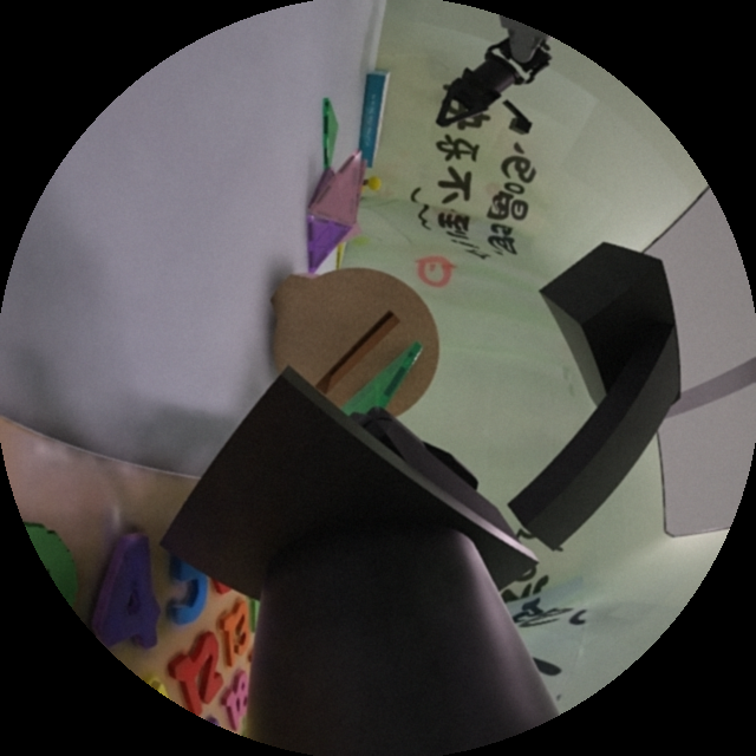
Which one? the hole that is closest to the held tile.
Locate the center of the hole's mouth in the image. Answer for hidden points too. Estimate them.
(355, 354)

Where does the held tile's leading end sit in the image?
(379, 378)

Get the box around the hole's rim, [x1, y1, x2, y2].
[314, 309, 400, 395]

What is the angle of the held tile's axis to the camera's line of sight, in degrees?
26 deg

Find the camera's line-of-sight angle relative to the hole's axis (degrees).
19 deg

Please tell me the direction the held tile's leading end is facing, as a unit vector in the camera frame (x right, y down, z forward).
[0.01, -0.43, 0.90]

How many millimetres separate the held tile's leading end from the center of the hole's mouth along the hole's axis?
Unclear from this far: probably 7 to 26 mm. A closer look would help.

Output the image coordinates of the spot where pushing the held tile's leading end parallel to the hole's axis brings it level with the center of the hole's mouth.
(378, 371)

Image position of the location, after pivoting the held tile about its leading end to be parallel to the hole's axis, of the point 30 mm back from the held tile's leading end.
(380, 400)

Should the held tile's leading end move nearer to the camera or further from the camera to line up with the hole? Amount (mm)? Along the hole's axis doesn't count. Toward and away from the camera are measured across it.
nearer, 11.8 mm

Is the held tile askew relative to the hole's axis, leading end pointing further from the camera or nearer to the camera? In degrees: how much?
nearer, 2 deg

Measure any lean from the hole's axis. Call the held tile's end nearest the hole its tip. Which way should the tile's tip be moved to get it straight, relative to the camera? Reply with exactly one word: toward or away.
away
